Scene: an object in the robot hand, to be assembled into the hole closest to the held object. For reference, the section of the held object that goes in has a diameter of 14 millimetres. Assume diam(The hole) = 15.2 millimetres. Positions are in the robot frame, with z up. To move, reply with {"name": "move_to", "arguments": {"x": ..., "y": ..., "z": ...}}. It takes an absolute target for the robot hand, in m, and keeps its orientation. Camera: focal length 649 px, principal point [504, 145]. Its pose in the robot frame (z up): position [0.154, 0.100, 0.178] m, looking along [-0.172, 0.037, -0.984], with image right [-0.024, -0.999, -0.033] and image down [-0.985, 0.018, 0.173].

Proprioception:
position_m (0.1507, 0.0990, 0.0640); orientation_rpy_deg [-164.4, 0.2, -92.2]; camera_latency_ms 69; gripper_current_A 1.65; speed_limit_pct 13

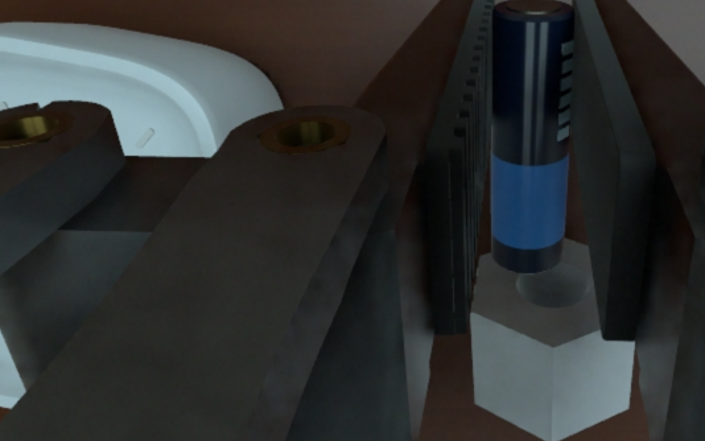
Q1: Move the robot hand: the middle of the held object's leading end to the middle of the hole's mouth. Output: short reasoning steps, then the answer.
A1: Now at (0.1507, 0.0990, 0.0640)
Move by (-0.0084, -0.0053, -0.0086)
x: 0.1507 - 0.0084 = 0.1423
y: 0.0990 - 0.0053 = 0.0937
z: 0.0640 - 0.0086 = 0.0554
=> {"name": "move_to", "arguments": {"x": 0.1423, "y": 0.0937, "z": 0.0554}}
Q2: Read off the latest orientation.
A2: [-164.4, 0.2, -92.2]
